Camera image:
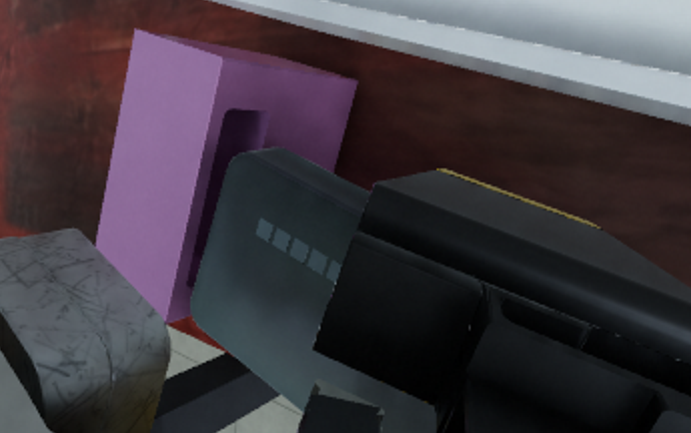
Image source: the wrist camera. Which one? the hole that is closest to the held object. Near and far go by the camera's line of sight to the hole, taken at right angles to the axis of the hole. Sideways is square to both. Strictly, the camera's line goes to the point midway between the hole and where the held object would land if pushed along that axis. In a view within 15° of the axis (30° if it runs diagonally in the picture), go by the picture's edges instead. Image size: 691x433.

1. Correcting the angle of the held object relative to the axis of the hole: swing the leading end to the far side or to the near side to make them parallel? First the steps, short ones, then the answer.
If it were straight, the held object would be seen about 51° from end-on
It's seen about 60° from end-on
Its back end leans 60 - 51 = 9° to the far side, so its leading end points to the near side
Answer: far side
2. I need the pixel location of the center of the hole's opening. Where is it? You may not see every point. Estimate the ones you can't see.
[228, 199]
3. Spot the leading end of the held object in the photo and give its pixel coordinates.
[226, 228]
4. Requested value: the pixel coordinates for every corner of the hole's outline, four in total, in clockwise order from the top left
[225, 108], [271, 111], [231, 276], [184, 289]
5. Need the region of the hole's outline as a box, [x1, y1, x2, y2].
[184, 108, 271, 289]
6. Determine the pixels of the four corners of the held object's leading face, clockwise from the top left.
[227, 155], [267, 148], [225, 288], [185, 308]
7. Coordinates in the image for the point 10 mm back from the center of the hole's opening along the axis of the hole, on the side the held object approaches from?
[246, 209]
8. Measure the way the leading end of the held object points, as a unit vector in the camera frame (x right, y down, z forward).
[-0.79, -0.39, 0.48]
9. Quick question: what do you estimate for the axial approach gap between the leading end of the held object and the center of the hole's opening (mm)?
7.2 mm
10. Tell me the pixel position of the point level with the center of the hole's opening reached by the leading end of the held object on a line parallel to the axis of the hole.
[214, 220]
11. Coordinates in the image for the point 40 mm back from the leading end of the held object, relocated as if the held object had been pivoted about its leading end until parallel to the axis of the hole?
[308, 279]
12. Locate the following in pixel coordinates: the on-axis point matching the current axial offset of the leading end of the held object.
[241, 206]
